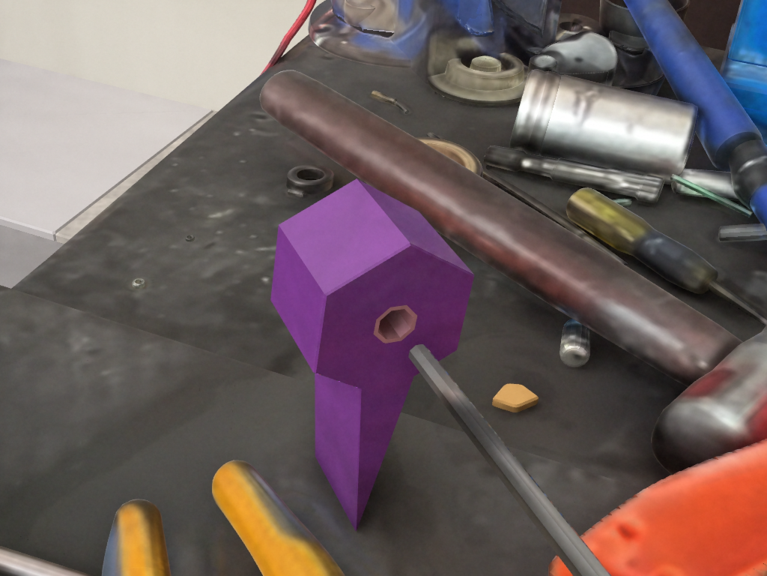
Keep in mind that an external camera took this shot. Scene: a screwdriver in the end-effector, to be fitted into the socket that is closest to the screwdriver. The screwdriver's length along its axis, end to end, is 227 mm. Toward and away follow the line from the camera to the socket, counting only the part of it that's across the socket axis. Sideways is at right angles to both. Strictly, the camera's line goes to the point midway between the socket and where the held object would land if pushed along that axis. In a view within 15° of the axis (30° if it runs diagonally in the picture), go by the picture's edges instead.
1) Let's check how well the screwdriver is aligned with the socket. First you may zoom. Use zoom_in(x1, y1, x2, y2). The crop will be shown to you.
zoom_in(330, 290, 490, 450)
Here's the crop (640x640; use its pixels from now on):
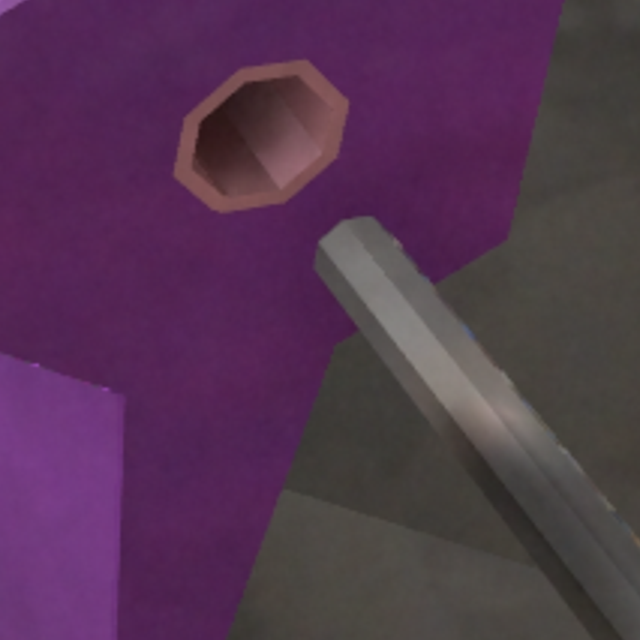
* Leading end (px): (348, 245)
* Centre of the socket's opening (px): (262, 137)
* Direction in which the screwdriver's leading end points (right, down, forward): [-0.43, -0.53, 0.73]
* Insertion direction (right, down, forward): [-0.41, -0.55, 0.73]
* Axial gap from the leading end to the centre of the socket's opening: 9.5 mm
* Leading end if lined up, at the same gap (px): (328, 229)
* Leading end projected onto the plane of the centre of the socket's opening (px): (281, 154)

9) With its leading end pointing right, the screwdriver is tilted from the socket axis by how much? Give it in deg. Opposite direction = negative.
-1.7

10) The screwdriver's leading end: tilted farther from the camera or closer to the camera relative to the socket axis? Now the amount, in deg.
Farther, 0.4°

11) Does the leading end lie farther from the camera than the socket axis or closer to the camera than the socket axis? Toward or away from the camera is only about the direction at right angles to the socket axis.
Farther

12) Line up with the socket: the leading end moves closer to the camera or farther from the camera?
Closer
